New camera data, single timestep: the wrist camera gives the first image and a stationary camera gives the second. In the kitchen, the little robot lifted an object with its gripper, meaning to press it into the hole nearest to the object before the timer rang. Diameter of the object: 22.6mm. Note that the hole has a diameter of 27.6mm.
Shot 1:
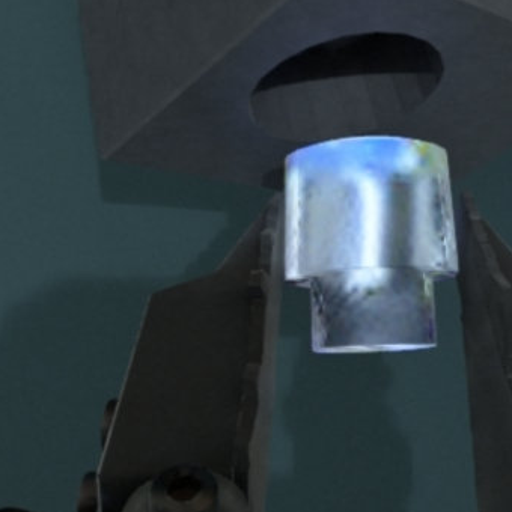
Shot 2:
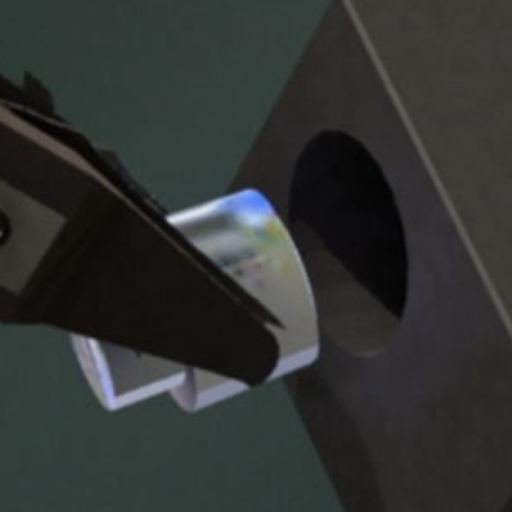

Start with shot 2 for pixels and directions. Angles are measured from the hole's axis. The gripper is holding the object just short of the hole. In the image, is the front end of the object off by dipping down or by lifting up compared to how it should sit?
up
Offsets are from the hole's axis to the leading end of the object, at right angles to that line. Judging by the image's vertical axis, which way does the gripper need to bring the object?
Up
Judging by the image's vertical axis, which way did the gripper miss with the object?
Down
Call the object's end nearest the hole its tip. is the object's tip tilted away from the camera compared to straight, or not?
no
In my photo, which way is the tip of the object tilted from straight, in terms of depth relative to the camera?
Toward the camera
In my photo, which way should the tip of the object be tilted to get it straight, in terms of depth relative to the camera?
Away from the camera
